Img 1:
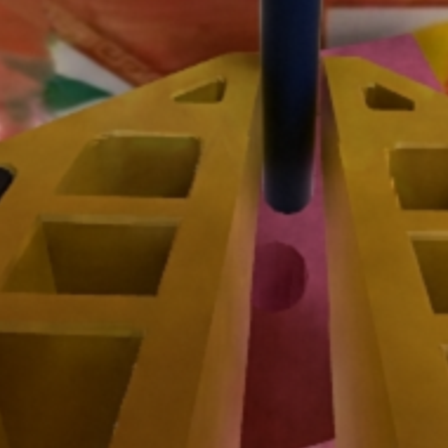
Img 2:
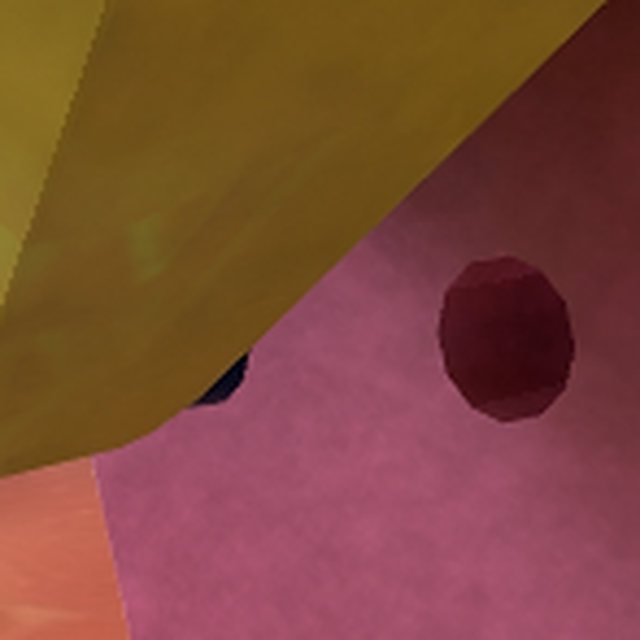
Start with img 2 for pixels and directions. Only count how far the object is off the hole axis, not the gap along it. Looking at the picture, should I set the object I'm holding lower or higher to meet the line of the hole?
lower
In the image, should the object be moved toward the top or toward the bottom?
Bottom
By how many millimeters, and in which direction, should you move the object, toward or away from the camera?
1 mm toward the camera
